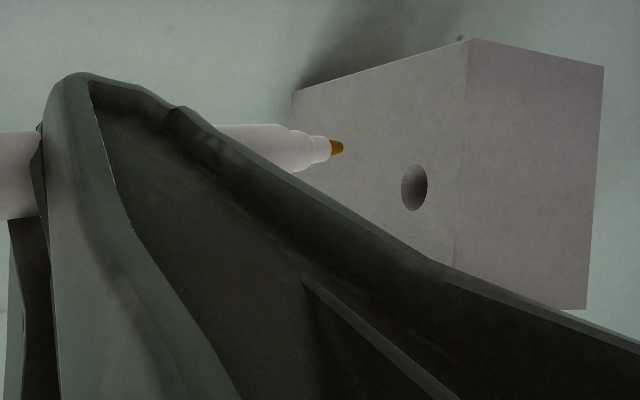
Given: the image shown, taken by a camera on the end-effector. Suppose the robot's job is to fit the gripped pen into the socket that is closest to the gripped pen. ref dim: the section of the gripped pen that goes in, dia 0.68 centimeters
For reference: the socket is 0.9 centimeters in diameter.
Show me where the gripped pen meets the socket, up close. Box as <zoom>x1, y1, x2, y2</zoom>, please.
<zoom>220, 30, 490, 300</zoom>
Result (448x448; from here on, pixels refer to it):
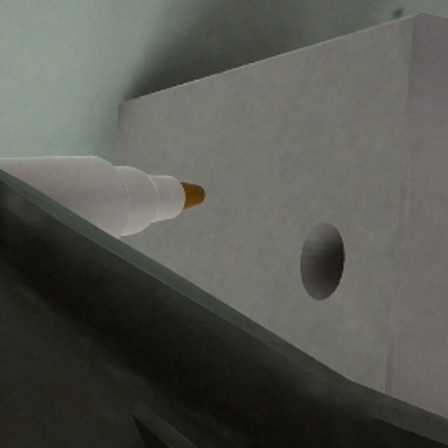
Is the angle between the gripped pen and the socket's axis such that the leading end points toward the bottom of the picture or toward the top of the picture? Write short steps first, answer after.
Leading end at (198, 194)
10 mm back along its center line: (140, 199)
If it were straight, that would be at (112, 184)
The difference has a component of 12.6 px toward the bottom of the picture
At about 9.88 px/mm, that's 12.6 / 9.88 = 1.3 mm
Its rear end leans asin(1.3 / 10) = 7° that way, so its leading end points toward the top of the picture
Answer: Up
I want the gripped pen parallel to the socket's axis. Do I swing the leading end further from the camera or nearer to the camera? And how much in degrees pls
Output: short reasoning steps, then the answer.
If it were straight, the gripped pen would be seen about 63° from end-on
It's seen about 35° from end-on
Its rear end leans 63 - 35 = 28° nearer to the camera, so its leading end points further from the camera
Answer: Nearer, 28 degrees
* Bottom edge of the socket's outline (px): (317, 300)
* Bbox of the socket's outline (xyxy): [300, 222, 344, 300]
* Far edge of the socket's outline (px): (300, 258)
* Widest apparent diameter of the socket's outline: 78 px
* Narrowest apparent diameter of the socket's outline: 44 px
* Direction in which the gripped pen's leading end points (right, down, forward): [0.60, -0.11, 0.79]
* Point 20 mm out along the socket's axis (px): (164, 247)
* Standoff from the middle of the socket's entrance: 16.8 mm
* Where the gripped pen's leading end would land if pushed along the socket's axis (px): (329, 209)
